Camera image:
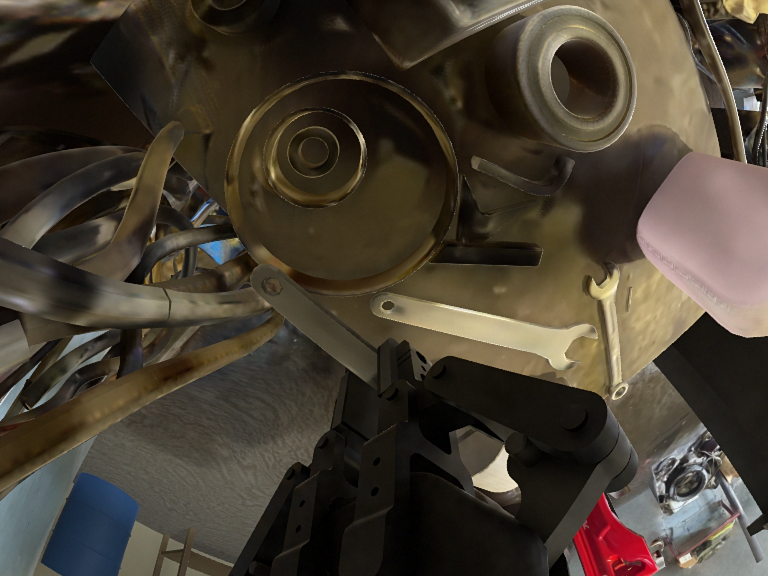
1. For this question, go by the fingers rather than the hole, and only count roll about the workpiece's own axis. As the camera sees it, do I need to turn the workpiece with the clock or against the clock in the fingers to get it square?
against

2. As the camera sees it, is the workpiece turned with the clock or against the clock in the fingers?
with

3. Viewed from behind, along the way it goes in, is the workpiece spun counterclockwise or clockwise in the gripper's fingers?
clockwise

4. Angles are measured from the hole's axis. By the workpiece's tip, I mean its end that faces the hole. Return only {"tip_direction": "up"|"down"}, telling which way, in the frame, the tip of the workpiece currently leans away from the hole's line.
{"tip_direction": "down"}

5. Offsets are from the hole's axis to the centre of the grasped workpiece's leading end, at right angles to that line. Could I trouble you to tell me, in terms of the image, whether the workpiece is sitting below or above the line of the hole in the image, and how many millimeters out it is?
Below, 2.0 mm

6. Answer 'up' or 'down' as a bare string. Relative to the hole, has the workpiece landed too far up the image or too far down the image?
down

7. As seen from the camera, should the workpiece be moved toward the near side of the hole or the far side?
far

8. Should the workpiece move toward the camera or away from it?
away

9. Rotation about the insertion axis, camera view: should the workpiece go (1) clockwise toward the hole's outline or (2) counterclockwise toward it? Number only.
2

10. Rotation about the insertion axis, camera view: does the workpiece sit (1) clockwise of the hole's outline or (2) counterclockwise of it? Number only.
1
